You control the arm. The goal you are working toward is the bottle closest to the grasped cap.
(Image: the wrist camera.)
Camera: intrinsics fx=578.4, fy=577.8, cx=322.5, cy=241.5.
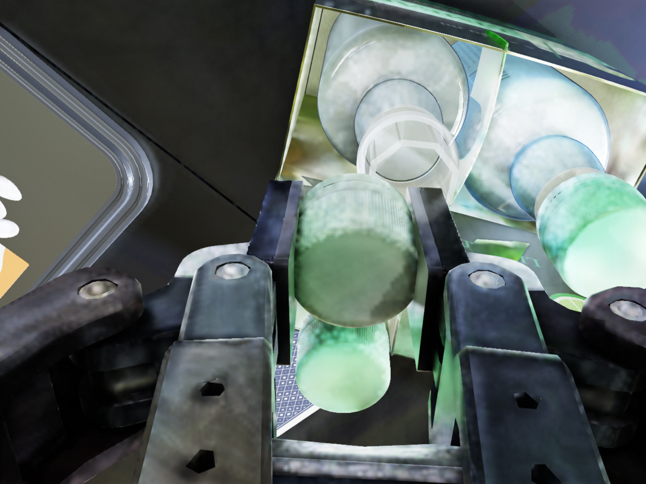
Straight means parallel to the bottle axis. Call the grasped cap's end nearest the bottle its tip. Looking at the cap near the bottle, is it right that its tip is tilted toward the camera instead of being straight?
Yes
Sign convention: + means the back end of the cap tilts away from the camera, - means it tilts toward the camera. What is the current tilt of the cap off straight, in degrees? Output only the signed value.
+5
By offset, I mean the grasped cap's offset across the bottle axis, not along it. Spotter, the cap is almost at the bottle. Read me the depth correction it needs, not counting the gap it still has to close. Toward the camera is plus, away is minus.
+5 mm
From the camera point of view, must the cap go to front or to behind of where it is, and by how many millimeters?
To front, 5 mm
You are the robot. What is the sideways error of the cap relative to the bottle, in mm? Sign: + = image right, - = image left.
-14 mm
